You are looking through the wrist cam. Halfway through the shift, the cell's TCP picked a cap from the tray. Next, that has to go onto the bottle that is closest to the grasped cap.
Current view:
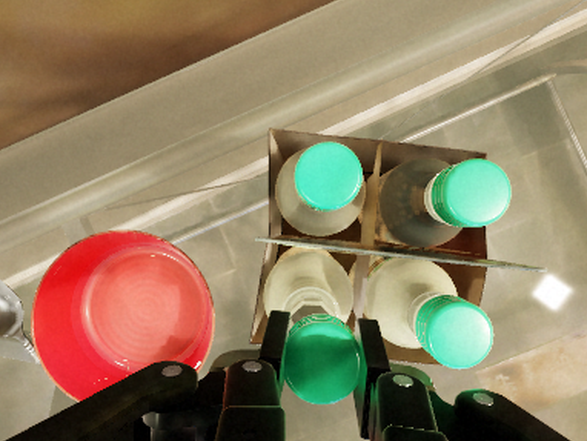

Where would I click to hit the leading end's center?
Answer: (320, 350)
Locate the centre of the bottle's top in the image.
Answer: (311, 326)
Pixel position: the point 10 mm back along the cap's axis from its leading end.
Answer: (321, 358)
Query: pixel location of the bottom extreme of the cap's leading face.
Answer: (320, 387)
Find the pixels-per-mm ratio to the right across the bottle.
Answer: 2.6
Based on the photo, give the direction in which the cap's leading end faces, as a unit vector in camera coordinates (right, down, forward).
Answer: [0.01, 0.02, 1.00]
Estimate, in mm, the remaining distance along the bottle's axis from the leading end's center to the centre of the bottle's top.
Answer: Can't tell exactly from nearly end-on: probably 0 to 16 mm. A side view would help.
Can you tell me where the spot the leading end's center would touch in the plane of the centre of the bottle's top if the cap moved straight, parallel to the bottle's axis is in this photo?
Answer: (318, 340)
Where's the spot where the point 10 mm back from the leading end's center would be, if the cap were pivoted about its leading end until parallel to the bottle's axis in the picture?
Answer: (321, 359)
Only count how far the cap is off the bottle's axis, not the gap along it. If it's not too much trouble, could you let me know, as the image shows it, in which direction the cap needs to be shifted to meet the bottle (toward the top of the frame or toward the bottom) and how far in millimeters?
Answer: Toward the top of the frame, 5 mm
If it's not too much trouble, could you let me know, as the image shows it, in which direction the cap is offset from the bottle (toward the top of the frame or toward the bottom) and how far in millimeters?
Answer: Toward the bottom of the frame, 5 mm
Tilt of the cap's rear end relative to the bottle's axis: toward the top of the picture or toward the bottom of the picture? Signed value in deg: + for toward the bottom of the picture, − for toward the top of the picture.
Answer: -2
